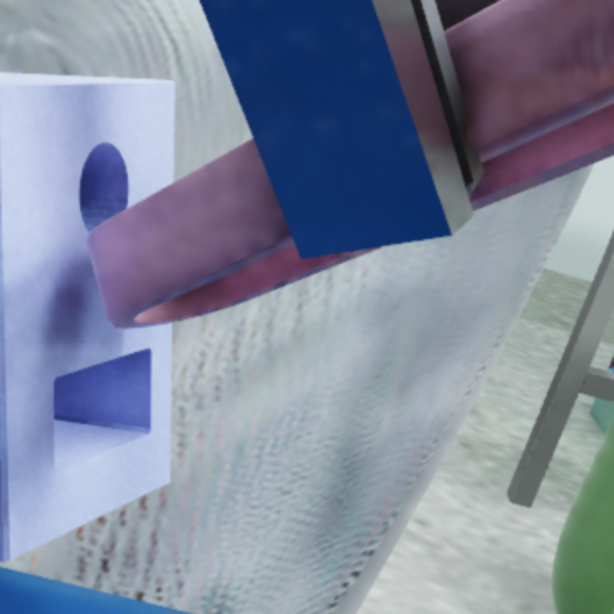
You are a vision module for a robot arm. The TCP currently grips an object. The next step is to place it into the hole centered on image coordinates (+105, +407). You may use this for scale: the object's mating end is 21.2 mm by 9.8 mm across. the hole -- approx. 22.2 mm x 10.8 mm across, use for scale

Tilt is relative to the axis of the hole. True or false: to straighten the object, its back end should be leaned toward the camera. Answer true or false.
false

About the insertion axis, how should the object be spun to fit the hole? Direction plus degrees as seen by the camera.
CCW 5.4°

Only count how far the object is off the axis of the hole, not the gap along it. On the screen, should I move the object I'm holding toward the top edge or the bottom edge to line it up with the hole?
bottom

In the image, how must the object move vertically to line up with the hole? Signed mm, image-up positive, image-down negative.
-13.9 mm

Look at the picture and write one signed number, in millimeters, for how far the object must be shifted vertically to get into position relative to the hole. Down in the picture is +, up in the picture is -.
+13.9 mm

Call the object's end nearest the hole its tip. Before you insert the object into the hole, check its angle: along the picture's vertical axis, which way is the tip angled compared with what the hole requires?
Down

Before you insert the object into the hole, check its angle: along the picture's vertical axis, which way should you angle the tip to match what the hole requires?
Up

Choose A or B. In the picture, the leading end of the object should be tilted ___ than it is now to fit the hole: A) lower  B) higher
B

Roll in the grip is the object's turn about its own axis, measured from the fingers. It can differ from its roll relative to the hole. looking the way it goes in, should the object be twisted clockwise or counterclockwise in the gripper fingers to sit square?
counterclockwise

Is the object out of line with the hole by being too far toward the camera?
Yes
